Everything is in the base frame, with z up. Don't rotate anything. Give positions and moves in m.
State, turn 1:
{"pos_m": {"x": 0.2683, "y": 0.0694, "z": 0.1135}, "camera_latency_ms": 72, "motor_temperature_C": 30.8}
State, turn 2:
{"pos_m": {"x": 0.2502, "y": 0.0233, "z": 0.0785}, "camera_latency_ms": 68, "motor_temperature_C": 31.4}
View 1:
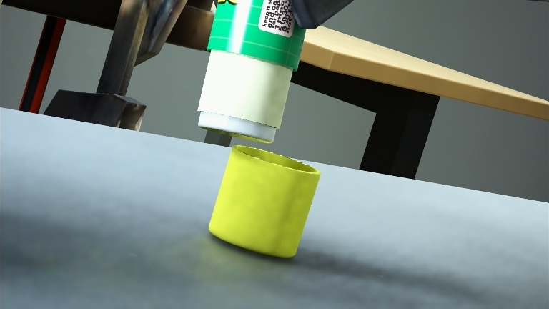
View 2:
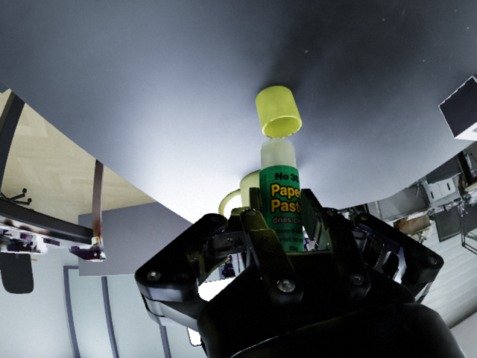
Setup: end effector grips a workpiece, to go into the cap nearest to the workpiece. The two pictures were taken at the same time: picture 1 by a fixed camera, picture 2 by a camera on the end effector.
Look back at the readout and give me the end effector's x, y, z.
{"x": 0.2502, "y": 0.0233, "z": 0.0785}

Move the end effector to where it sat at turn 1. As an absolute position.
{"x": 0.2683, "y": 0.0694, "z": 0.1135}
